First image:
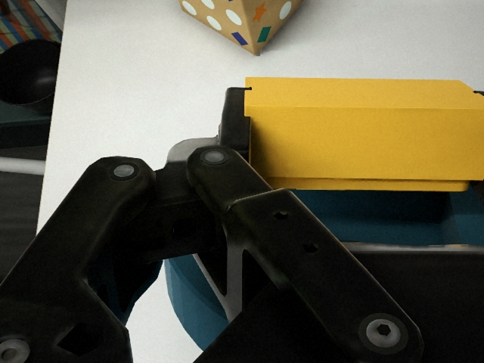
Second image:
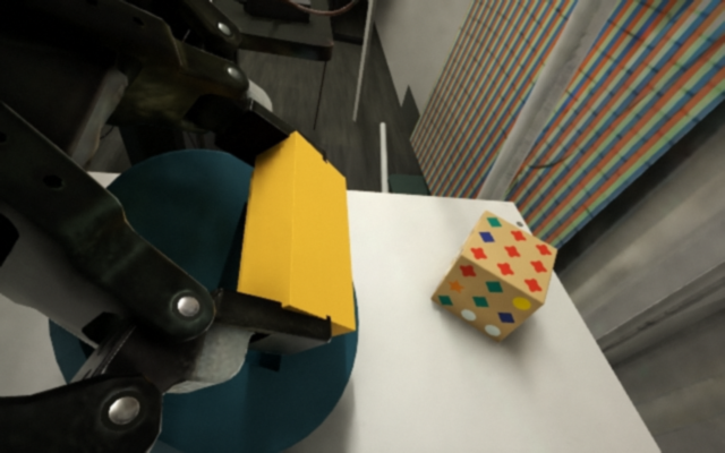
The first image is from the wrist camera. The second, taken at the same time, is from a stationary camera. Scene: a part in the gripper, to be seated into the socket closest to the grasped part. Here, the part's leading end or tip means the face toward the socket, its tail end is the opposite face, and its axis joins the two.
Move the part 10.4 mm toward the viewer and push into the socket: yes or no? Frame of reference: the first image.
No. That move goes the wrong way. Tilt the part's tail end 10 degrees toward the viewer, pivoting on its leading end. Twist it 9 degrees clockwise, as seen from its tail end. Move the part 10.4 mm away from the viewer. Then slide it straight in.
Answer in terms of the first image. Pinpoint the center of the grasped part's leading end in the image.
[354, 172]
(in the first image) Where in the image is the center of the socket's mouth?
[350, 209]
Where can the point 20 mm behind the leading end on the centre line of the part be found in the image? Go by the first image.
[360, 105]
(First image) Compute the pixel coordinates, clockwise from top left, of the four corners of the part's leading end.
[252, 154], [440, 157], [472, 192], [253, 189]
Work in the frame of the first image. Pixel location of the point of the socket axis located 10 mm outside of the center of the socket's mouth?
[354, 183]
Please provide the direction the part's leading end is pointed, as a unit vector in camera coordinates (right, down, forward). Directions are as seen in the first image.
[-0.01, 0.92, 0.39]
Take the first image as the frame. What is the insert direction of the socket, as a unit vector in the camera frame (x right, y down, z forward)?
[0.01, 0.84, 0.54]
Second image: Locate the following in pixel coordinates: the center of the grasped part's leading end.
[271, 247]
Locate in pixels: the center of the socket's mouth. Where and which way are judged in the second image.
[260, 280]
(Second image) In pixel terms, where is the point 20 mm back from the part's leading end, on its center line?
[315, 229]
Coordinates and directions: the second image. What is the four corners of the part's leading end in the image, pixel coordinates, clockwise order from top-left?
[251, 167], [297, 200], [293, 335], [232, 318]
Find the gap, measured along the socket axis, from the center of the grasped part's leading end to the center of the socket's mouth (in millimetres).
20.4 mm
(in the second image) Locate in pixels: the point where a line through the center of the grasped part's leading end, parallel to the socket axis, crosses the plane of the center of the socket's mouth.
[239, 267]
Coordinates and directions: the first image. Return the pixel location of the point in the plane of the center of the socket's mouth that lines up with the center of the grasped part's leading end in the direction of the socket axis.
[347, 228]
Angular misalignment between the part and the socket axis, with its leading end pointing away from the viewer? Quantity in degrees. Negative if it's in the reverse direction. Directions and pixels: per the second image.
-7
